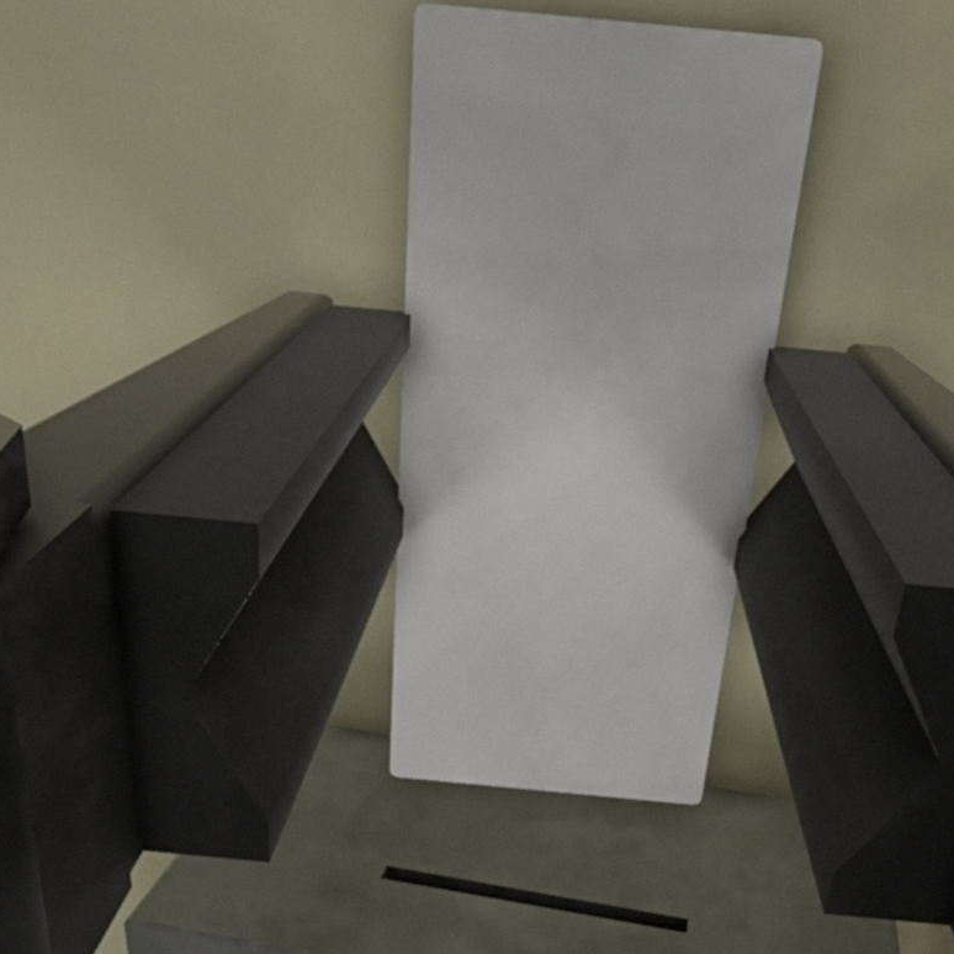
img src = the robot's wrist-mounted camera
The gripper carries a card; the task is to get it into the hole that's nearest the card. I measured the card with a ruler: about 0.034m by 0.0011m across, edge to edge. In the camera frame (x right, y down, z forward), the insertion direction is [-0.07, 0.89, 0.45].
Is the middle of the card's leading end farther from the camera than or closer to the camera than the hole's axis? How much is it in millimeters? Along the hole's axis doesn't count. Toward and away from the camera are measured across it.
1.7 mm farther
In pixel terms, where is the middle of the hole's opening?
(532, 898)
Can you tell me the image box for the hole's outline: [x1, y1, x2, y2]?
[380, 865, 688, 933]
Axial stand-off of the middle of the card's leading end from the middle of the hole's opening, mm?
14.0 mm
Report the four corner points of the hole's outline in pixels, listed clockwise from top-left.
(386, 865), (688, 918), (686, 933), (380, 878)
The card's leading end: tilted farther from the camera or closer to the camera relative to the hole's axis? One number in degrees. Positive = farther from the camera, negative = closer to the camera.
-3
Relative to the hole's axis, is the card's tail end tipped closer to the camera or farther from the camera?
Farther
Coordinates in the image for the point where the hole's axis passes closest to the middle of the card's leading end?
(540, 796)
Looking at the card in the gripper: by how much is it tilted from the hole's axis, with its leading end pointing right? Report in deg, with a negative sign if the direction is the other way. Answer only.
-1
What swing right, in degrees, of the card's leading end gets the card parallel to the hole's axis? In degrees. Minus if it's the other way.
+1
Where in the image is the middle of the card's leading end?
(545, 788)
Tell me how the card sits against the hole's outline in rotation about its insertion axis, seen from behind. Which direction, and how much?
Counterclockwise, 8 degrees
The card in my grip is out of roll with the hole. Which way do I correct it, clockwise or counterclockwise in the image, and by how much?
Clockwise, by 8°.
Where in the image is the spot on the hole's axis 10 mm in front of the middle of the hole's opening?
(538, 826)
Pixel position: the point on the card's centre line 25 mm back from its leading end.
(565, 575)
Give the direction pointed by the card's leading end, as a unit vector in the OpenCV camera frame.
[-0.08, 0.91, 0.40]
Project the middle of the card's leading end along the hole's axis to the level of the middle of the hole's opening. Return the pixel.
(537, 888)
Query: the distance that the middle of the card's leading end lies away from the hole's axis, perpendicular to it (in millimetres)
1.8
